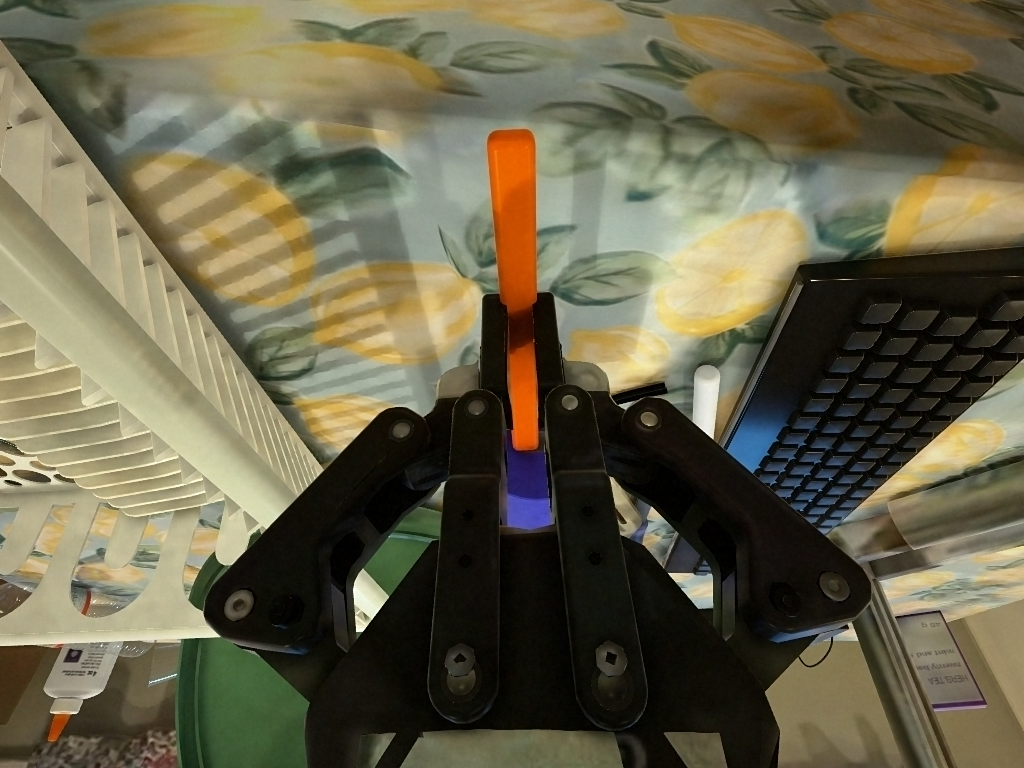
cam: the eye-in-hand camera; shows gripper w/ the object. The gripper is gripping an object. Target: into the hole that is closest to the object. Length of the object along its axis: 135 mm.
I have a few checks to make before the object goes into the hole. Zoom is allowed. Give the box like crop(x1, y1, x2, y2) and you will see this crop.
crop(460, 370, 560, 470)
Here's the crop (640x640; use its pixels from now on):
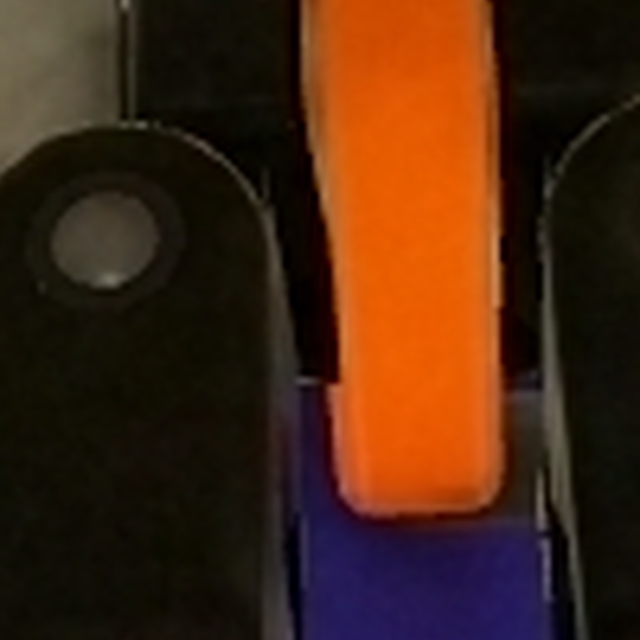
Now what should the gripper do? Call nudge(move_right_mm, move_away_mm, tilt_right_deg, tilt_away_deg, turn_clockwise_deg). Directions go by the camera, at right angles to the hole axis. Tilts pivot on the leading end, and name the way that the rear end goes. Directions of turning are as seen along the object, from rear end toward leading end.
nudge(4.6, 2.0, 0, 0, 0)
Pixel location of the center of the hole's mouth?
(487, 459)
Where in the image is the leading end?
(419, 482)
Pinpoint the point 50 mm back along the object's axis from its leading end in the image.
(397, 18)
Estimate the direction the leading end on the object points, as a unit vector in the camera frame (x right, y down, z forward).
[0.05, 0.61, 0.79]
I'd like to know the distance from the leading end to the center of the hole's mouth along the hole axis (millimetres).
1 mm
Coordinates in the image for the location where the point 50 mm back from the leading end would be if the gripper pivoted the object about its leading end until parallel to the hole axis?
(397, 20)
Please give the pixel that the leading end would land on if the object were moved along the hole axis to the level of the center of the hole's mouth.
(420, 486)
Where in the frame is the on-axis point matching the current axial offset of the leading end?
(487, 455)
